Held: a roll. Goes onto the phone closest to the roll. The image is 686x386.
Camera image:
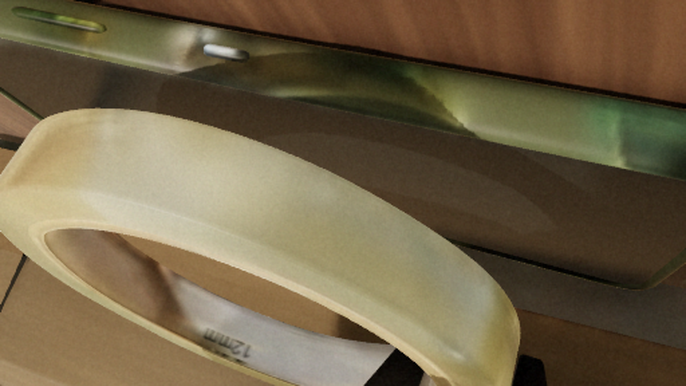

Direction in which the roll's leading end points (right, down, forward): [0.33, -0.84, 0.43]
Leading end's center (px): (265, 262)
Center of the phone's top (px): (295, 164)
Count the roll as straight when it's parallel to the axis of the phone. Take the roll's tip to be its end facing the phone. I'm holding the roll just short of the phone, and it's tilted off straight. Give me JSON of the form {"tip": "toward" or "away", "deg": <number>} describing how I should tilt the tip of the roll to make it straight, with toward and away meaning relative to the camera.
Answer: {"tip": "toward", "deg": 11}
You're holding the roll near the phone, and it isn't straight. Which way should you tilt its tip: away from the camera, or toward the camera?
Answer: toward
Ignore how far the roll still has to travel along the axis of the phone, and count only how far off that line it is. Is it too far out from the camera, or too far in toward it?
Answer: Too far in toward the camera, 9 mm.
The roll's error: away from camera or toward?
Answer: Toward the camera.
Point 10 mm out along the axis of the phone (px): (280, 206)
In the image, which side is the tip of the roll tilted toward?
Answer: Right
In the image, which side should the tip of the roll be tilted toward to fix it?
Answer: Left
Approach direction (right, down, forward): [0.30, -0.92, 0.26]
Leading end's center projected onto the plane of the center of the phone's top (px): (302, 155)
